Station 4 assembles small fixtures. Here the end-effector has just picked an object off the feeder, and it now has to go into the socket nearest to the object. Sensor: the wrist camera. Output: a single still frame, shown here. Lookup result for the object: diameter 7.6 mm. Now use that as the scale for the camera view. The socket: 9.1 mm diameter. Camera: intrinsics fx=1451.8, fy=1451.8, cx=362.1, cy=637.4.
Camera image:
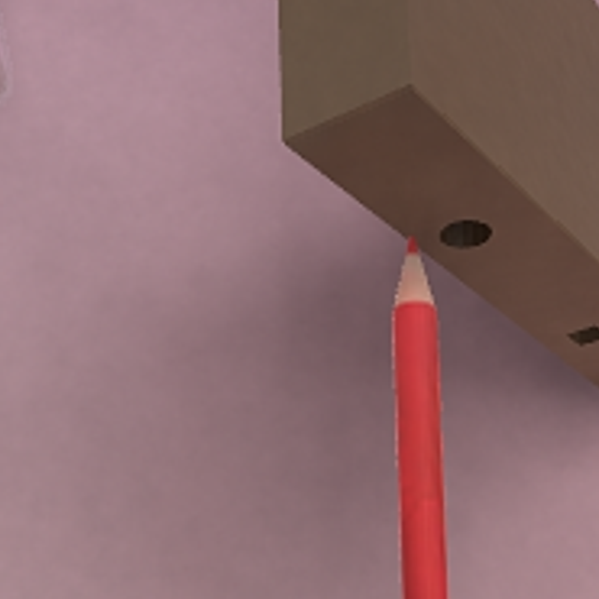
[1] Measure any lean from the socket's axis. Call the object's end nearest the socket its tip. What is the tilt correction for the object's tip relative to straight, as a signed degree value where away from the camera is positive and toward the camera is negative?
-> +4°
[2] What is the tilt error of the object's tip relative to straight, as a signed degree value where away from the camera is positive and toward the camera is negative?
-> -4°
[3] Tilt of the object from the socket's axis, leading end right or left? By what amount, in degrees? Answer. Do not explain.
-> Right, 1°
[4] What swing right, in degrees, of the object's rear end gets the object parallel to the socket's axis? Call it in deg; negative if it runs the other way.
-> 1
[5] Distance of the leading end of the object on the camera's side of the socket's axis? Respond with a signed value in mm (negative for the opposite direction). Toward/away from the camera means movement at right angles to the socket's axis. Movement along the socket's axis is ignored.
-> 4
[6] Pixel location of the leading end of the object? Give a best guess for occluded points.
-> (411, 237)
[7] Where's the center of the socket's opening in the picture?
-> (465, 234)
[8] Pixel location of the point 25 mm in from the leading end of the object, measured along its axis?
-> (416, 377)
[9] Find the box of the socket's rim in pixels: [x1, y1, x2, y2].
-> [439, 220, 491, 248]
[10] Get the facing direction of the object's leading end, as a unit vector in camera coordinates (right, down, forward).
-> [-0.03, -0.98, 0.19]
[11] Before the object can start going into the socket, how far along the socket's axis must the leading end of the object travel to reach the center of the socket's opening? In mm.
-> 2 mm
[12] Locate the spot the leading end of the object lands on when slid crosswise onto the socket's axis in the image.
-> (466, 244)
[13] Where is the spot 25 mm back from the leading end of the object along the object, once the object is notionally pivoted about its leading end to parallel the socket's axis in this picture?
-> (419, 372)
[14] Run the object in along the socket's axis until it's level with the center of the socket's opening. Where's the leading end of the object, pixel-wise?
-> (411, 227)
